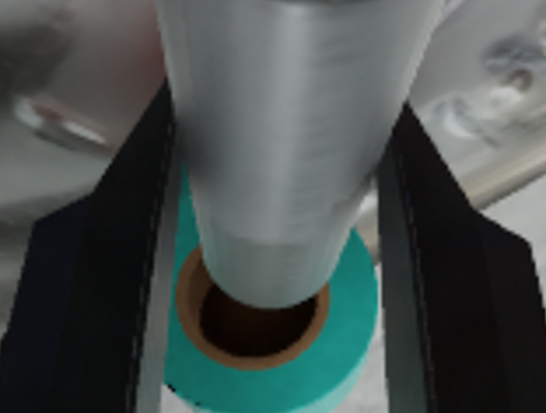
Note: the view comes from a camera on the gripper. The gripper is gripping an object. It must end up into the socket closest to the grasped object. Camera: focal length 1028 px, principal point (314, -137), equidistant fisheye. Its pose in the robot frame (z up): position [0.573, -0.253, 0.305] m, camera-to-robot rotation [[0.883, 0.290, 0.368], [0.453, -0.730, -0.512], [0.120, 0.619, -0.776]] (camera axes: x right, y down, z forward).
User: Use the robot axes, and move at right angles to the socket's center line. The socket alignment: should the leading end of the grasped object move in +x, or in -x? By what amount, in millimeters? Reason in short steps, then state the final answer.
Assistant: Move right ≈ -4.4 mm, along [0.88, 0.46, 0.12]
Move down in the image ≈ 5.0 mm, along [0.01, -0.27, 0.96]
x: -4.4 × 0.88 + 5.0 × 0.01 = -3.8 mm
So: -x, 3.8 mm
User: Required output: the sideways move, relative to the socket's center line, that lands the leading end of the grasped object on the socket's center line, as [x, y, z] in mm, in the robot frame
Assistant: [-3.8, -3.4, 4.3]
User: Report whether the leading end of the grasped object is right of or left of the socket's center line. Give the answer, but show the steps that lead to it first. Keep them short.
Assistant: Leading end at (270, 242), socket at (252, 295)
Gap along the axis ≈ 20.5 mm
Pushed straight in, it lands at (275, 271)
Its miss has a component of 22.6 px right
Scale that way ≈ 5.18 px/mm
Offset = 22.6 / 5.18 = 4.4 mm
So: right
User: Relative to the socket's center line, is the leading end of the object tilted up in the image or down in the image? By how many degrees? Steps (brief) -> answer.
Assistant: Leading end at (270, 242)
50 mm back along its center line: (278, 162)
If it were straight, that would be at (253, 137)
The difference has a component of 23.5 px down in the image
At about 7.01 px/mm, that's 23.5 / 7.01 = 3.4 mm
Its rear end leans asin(3.4 / 50) = 4° that way, so its leading end points up in the image
So: up, 4 degrees
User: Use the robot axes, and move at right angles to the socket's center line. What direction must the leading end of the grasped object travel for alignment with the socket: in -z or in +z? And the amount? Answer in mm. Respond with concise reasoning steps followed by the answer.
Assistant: Move right ≈ -4.4 mm, along [0.88, 0.46, 0.12]
Move down in the image ≈ 5.0 mm, along [0.01, -0.27, 0.96]
z: -4.4 × 0.12 + 5.0 × 0.96 = 4.3 mm
So: +z, 4.3 mm
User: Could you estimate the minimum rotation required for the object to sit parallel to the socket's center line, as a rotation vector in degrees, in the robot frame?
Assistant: [-3, -3, 3]
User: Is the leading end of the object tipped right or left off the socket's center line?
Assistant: left
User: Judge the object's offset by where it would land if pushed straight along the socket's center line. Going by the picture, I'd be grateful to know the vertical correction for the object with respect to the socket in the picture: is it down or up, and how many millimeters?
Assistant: Down, 5.0 mm
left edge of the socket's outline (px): (187, 294)
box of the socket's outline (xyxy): [187, 234, 317, 358]
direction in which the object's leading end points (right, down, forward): [-0.06, 0.55, 0.83]
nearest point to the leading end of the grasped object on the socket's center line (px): (245, 269)
